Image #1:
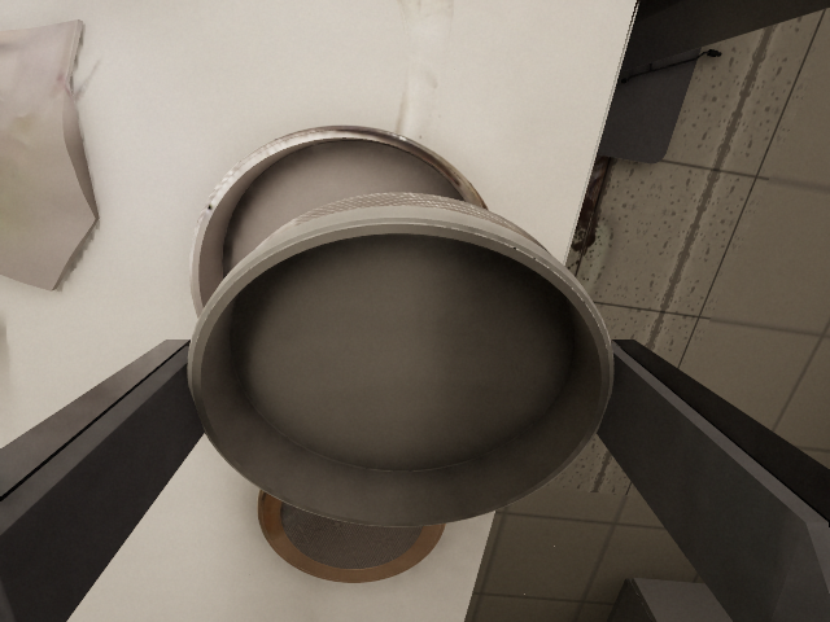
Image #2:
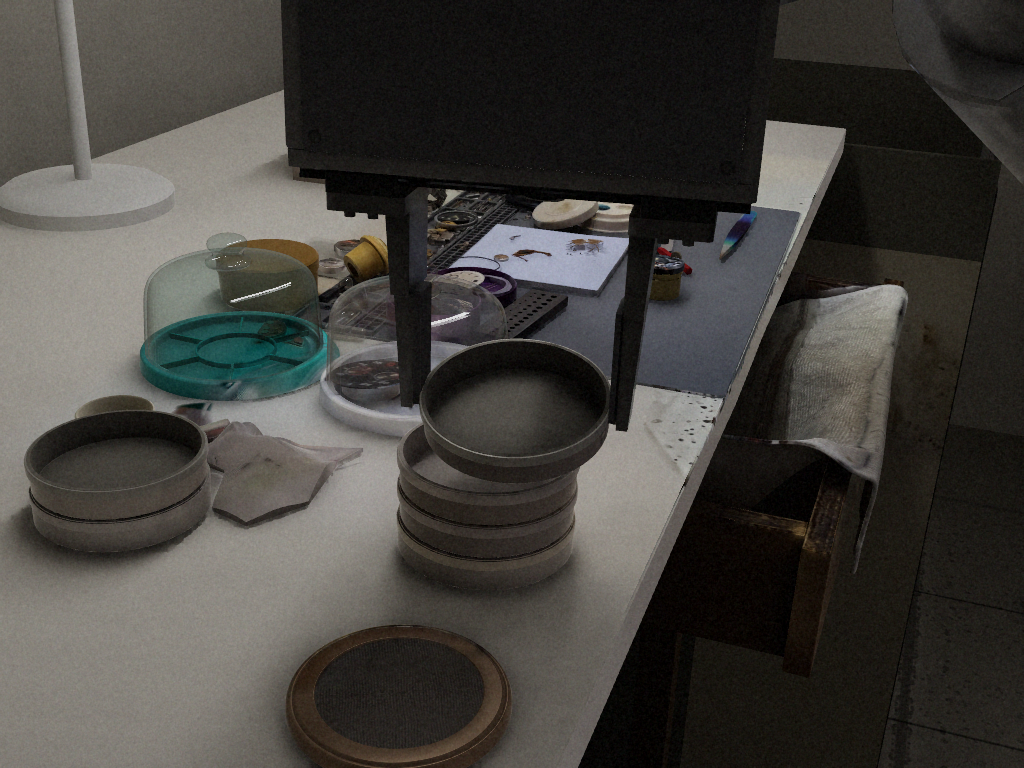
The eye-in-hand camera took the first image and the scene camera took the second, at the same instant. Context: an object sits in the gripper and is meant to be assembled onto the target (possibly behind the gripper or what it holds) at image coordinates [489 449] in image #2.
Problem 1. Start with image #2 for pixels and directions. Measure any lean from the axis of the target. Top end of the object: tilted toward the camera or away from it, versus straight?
Toward
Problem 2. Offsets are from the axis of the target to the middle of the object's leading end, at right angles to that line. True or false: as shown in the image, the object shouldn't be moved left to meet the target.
False
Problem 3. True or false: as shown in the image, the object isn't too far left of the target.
True
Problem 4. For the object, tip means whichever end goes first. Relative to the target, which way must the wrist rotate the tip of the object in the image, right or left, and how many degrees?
Left, 3 degrees
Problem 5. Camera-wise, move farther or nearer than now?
Farther
